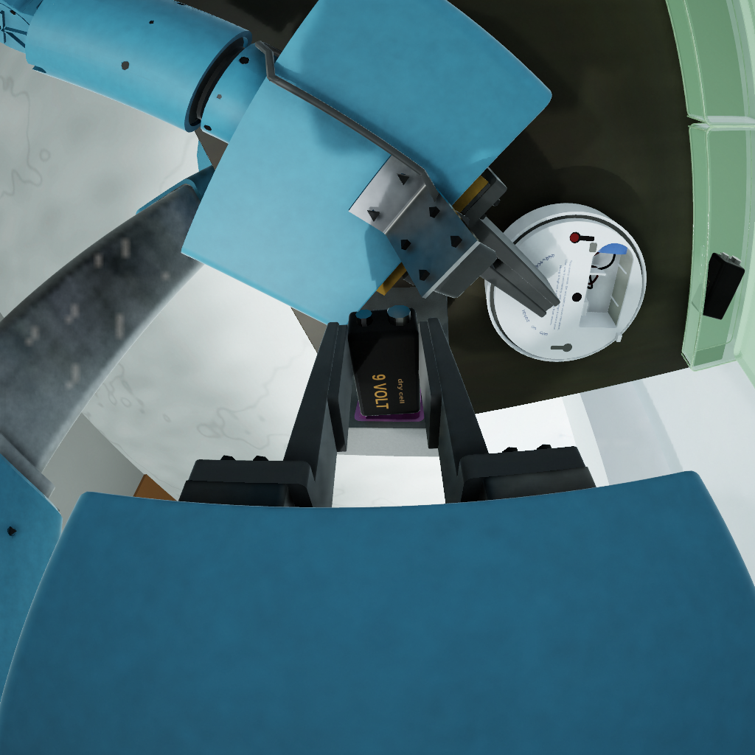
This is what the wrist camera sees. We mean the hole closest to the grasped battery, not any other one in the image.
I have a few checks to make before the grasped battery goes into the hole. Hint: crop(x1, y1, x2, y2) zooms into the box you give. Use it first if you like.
crop(290, 250, 500, 460)
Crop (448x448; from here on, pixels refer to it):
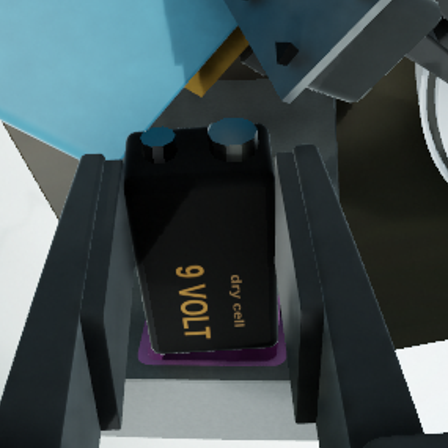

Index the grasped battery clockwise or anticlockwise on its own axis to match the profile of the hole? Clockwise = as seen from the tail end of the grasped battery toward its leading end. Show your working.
Across its leading end, its midline runs from [153, 327] to [275, 320]
Matched to the hole, that would run from [154, 322] to [275, 325]
So it's rolled about 7° anticlockwise
Answer: clockwise

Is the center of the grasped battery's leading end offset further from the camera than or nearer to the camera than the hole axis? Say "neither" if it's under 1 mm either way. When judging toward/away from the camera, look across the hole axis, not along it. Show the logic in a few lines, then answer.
Leading end at [214, 324], hole at [214, 329]
Gap along the axis ≈ 1.5 mm
Pushed straight in, it lands at [215, 329]
Its miss has a component of 0.1 px nearer to the camera
Scale that way ≈ 3.41 px/mm
Offset = 0.1 / 3.41 = 0.0 mm
Answer: neither

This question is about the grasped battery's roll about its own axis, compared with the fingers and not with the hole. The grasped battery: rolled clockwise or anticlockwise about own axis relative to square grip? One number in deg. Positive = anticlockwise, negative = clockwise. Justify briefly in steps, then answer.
Across its leading end, its midline runs from [153, 327] to [275, 320]
Square in the fingers, that would run from [153, 327] to [275, 319]
So it's rolled about 0°
Answer: 0

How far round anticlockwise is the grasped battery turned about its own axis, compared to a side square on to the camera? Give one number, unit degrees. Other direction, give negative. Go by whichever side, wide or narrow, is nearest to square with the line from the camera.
-3

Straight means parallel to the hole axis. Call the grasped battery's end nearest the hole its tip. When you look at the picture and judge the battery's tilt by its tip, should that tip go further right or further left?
The tip should go further right.

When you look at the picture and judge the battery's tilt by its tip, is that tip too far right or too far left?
The tip is too far left.

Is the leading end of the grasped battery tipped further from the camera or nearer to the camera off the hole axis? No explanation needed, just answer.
further

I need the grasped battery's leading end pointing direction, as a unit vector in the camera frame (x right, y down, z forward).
[0.09, 0.71, 0.70]
